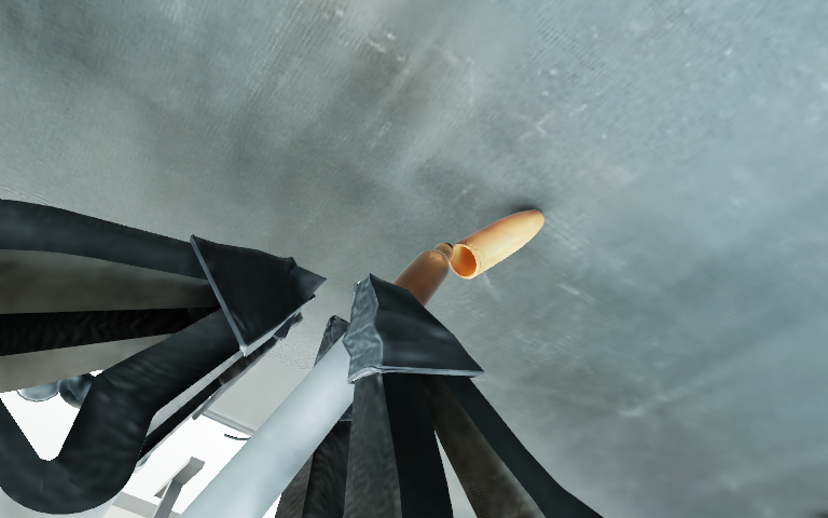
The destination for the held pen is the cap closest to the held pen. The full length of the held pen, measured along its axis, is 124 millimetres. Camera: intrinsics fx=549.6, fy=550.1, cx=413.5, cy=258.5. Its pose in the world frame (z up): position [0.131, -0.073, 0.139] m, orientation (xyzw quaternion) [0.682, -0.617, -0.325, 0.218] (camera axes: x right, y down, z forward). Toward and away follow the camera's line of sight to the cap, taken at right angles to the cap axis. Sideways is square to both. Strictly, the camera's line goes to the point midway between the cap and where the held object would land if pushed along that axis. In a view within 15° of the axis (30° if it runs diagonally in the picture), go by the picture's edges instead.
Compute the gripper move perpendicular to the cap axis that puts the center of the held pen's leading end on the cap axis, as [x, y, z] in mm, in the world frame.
[-8.4, -0.5, 2.8]

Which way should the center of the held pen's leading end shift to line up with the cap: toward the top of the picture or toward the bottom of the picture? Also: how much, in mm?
Down, 7 mm

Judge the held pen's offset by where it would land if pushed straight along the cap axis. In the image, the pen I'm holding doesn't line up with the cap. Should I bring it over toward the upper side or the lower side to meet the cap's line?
lower

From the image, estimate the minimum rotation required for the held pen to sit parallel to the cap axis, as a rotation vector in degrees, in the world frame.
[-15, 3, 2]

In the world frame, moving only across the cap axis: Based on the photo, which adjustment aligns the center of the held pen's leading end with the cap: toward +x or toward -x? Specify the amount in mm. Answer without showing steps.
-x, 8 mm

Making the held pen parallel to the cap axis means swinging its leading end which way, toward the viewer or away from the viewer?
Toward

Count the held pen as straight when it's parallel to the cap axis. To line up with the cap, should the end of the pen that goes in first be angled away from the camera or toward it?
toward

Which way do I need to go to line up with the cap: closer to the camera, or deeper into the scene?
Deeper into the scene.

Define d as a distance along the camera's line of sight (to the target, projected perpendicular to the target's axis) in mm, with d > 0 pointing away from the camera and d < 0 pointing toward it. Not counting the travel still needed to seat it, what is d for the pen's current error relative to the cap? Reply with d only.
-6

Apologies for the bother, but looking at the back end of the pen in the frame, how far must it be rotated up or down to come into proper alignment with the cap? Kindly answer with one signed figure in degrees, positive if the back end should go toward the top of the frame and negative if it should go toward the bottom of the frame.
+13°

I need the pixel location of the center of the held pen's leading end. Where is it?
(450, 245)

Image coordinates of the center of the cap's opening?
(462, 261)

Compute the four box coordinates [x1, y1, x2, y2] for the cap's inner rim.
[449, 245, 476, 276]

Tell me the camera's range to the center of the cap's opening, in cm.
18.7 cm

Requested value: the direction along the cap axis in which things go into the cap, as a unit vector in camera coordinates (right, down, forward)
[0.64, -0.33, 0.69]

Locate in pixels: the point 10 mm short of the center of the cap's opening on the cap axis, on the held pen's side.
(444, 271)

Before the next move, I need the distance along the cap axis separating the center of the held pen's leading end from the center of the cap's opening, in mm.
8 mm

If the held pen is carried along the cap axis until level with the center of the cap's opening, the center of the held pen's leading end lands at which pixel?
(464, 237)

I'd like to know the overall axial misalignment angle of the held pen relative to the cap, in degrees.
15°
